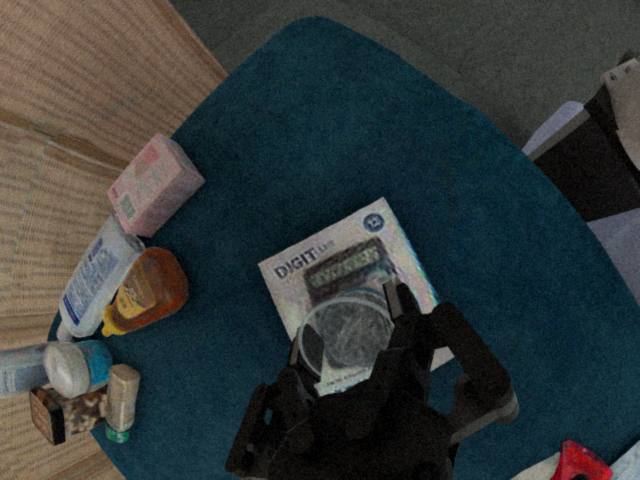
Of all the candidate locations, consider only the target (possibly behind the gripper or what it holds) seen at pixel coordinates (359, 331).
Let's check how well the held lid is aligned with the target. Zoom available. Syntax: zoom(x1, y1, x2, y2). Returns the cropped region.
zoom(250, 240, 440, 430)
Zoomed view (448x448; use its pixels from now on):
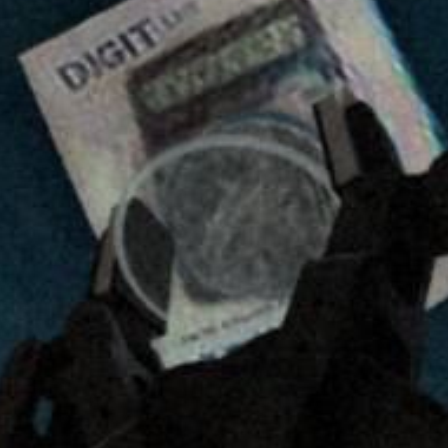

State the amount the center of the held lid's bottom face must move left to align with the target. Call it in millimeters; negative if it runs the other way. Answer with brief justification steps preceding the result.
Leading end at [237, 235], target at [257, 214]
Gap along the axis ≈ 31.7 mm
Pushed straight on, it lands at [244, 211]
Its miss has a component of 13.4 px left
Scale that way ≈ 3.44 px/mm
Offset = 13.4 / 3.44 = 3.9 mm
Answer: -3.9

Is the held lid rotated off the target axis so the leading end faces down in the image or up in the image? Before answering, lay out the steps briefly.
Leading end at [237, 235]
10 mm back along its center line: [232, 256]
If it were straight, that would be at [234, 244]
The difference has a component of 12.2 px down in the image
At about 4.09 px/mm, that's 12.2 / 4.09 = 3.0 mm
Its rear end leans asin(3.0 / 10) = 17° that way, so its leading end points up in the image
Answer: up

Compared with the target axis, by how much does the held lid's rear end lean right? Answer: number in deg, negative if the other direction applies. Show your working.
Leading end at [237, 235]
10 mm back along its center line: [232, 256]
If it were straight, that would be at [234, 244]
The difference has a component of 2.6 px left
At about 4.29 px/mm, that's 2.6 / 4.29 = 0.6 mm
Its rear end leans asin(0.6 / 10) = 3° that way, so its leading end points right
Answer: -3
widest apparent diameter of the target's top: 199 px
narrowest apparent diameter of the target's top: 190 px
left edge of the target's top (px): [158, 212]
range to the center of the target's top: 20.7 cm
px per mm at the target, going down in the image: 3.3
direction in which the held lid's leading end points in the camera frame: [0.21, -0.20, 0.96]
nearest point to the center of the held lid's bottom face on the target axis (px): [253, 239]
